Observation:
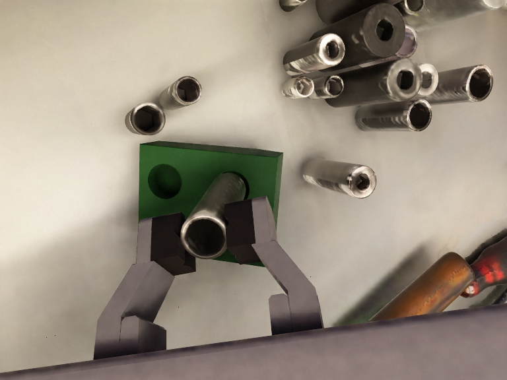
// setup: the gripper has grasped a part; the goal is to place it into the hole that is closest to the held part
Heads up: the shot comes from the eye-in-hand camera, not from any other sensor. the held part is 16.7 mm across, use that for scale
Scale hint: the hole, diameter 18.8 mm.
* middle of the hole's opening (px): (231, 189)
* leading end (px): (228, 189)
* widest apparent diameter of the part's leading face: 35 px
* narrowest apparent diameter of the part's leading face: 33 px
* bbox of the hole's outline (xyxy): [213, 170, 249, 207]
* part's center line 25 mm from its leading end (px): (221, 204)
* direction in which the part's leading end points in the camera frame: [0.07, -0.26, 0.96]
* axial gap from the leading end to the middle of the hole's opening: 10.2 mm
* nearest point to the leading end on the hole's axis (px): (226, 192)
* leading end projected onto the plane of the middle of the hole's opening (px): (233, 185)
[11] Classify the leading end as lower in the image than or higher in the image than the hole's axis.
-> higher
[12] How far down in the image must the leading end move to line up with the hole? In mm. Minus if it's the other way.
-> +1.9
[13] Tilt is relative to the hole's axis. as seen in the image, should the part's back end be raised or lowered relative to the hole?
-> it should be raised.
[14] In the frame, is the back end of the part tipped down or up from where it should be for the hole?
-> down
